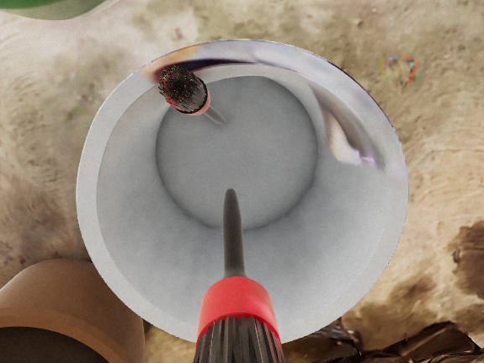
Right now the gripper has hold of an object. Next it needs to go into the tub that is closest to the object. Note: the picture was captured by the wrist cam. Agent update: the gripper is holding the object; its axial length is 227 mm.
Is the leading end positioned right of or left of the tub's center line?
Left
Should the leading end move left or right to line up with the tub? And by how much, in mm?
Right, 7.6 mm
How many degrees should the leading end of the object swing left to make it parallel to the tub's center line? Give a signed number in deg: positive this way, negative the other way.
0
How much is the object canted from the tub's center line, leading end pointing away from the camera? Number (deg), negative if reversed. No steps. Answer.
-2
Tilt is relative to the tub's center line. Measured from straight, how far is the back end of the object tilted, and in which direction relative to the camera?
2°, away from the camera
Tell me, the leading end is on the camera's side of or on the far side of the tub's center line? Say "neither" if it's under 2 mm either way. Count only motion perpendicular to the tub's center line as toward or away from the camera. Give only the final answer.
Camera's side
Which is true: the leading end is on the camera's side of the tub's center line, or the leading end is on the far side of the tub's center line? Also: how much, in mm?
Camera's side, 21.4 mm
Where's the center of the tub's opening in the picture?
(243, 204)
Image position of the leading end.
(230, 191)
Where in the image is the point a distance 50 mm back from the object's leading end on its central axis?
(232, 222)
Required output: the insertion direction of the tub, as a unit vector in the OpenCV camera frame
[-0.02, -0.34, 0.94]
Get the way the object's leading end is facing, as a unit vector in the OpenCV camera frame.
[-0.02, -0.36, 0.93]
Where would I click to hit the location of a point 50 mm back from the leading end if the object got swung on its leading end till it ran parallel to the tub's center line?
(232, 219)
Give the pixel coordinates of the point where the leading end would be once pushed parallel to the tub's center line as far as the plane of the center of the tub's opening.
(229, 176)
